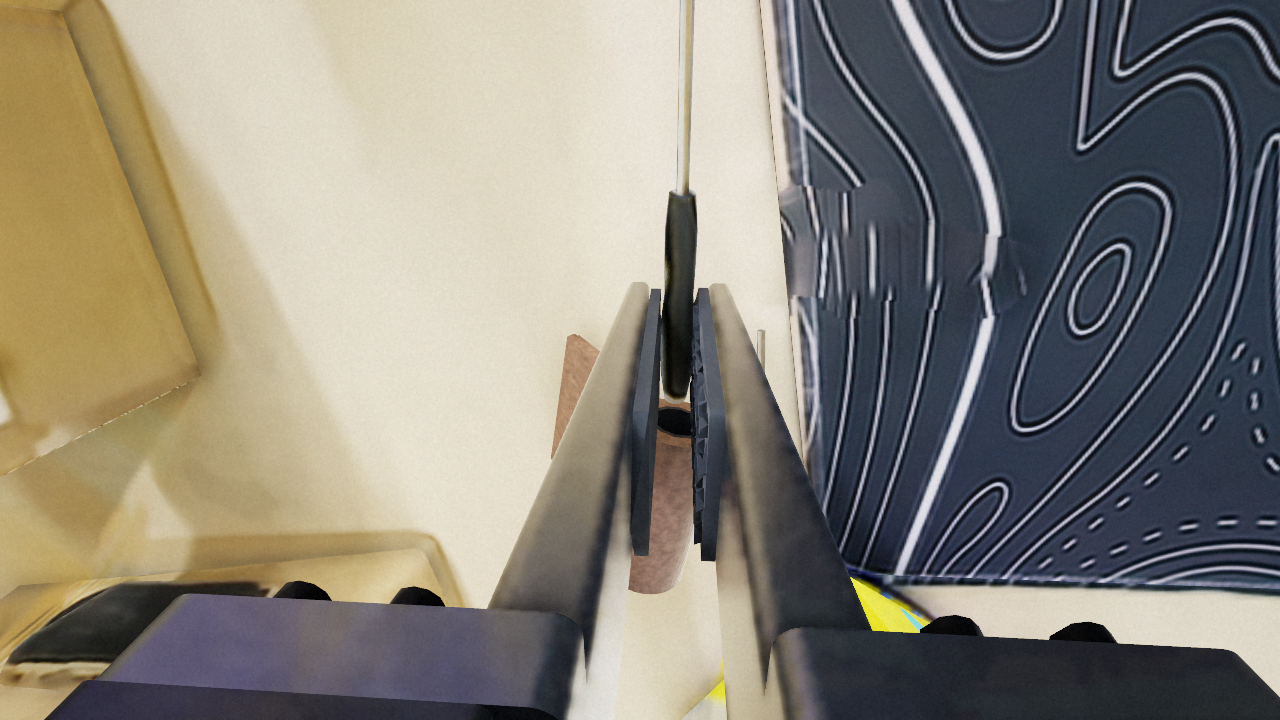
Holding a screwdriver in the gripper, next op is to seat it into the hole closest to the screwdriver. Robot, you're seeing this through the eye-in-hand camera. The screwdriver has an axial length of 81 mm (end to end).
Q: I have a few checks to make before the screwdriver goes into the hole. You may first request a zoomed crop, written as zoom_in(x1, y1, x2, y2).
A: zoom_in(550, 250, 800, 500)
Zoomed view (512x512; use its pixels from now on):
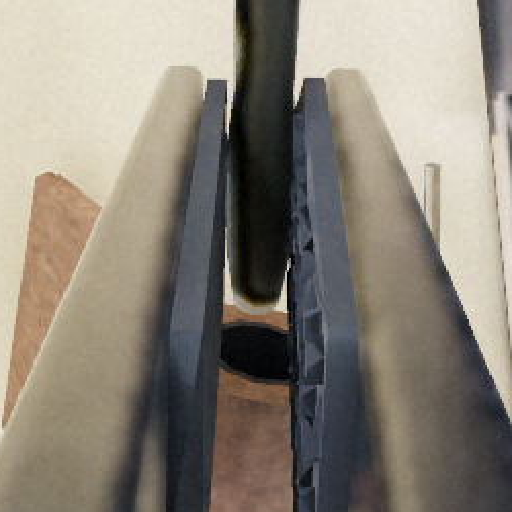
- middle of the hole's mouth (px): (262, 351)
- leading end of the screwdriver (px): (256, 300)
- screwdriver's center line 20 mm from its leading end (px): (261, 146)
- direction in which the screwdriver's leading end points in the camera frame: [0.01, 0.79, 0.61]
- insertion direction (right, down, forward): [-0.18, 0.89, 0.42]
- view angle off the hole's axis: 59.7°
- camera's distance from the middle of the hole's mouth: 12.9 cm
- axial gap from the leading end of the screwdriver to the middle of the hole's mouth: 6.1 mm
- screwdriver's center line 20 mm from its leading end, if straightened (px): (296, 130)
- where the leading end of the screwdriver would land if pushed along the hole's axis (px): (245, 347)
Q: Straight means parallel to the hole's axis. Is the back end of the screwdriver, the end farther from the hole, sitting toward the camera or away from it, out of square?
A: Toward the camera
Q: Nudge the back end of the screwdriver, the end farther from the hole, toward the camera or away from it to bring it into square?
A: Away from it
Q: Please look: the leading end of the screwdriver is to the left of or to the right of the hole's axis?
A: left
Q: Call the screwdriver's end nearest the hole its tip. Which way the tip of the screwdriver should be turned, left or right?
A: It should be turned to the left.
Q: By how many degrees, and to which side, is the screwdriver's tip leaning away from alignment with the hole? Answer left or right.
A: 8.4 degrees, right
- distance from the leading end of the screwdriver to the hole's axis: 2.0 mm
